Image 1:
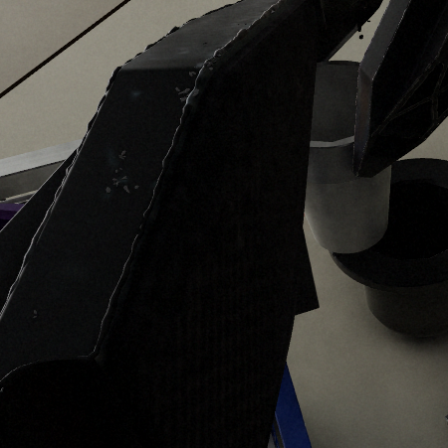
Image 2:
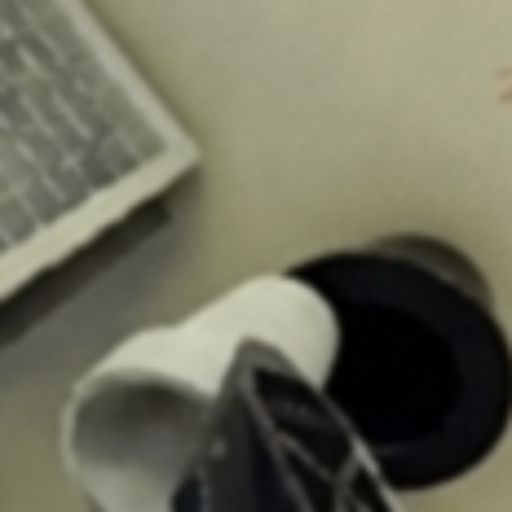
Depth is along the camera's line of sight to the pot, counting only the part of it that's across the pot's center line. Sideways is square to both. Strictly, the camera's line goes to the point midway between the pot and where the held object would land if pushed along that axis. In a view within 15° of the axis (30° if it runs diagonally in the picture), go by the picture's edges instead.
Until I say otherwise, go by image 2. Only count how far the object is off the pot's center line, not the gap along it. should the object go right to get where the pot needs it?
yes

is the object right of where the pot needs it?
no

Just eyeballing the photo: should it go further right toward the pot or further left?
It should go further right.

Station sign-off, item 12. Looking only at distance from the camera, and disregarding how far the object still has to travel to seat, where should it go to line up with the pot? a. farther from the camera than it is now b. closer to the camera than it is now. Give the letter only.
a

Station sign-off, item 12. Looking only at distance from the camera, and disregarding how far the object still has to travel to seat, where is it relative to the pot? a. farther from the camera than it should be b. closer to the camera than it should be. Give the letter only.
b

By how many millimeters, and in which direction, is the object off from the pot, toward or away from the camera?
4 mm toward the camera
